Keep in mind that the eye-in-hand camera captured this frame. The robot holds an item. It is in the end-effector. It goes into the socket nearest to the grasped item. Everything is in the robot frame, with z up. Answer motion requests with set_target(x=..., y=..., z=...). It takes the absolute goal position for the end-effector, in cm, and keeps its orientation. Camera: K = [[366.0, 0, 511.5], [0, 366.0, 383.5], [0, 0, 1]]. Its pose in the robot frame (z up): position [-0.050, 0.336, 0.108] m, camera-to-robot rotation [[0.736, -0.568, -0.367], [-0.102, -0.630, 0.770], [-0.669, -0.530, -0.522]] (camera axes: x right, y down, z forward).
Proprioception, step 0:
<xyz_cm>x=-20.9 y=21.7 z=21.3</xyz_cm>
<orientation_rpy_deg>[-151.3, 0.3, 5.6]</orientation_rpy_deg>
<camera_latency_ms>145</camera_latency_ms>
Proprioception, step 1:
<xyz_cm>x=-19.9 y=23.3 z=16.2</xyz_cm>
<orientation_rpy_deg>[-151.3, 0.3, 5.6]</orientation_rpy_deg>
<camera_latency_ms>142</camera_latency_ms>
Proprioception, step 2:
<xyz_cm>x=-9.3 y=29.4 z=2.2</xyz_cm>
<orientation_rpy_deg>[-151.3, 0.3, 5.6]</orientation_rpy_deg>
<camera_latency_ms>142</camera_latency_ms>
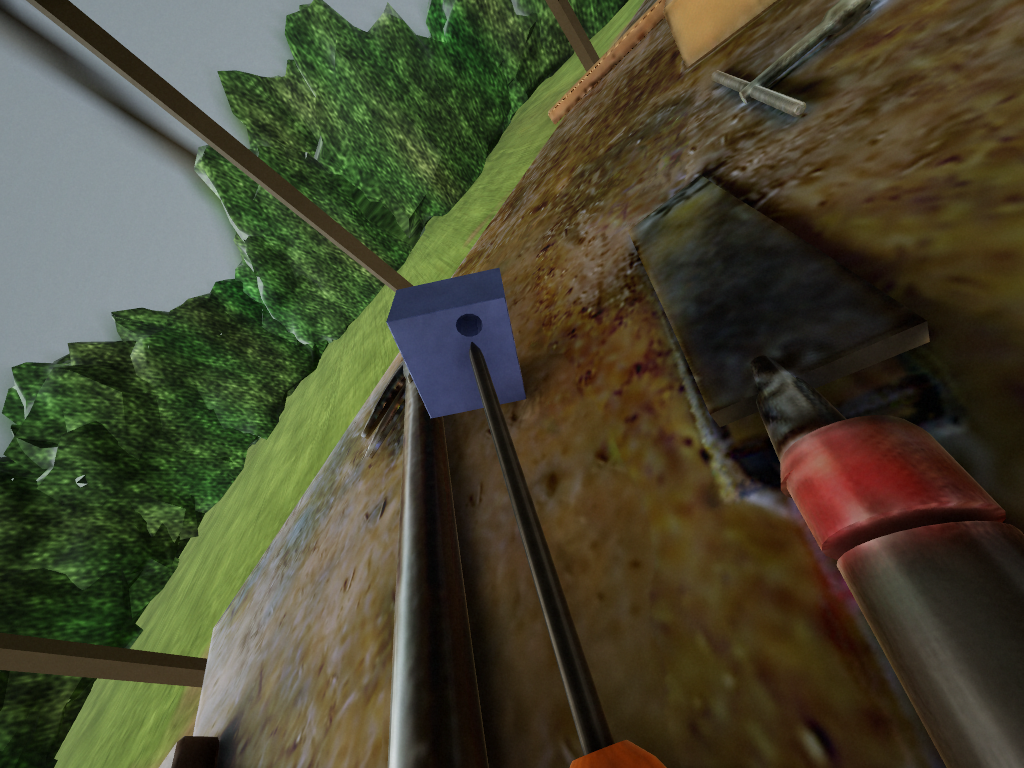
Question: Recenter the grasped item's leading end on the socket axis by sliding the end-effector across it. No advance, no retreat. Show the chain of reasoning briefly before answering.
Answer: Now at x=-9.3 y=29.4 z=2.2
Move by x=0.1 y=0.0 z=0.3
x: -9.3 + 0.1 = -9.2
y: 29.4 + 0.0 = 29.4
z: 2.2 + 0.3 = 2.5
Answer: set_target(x=-9.2, y=29.4, z=2.5)
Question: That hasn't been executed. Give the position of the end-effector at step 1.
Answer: x=-19.9 y=23.3 z=16.2
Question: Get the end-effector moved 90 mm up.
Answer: set_target(x=-9.3, y=29.4, z=11.2)
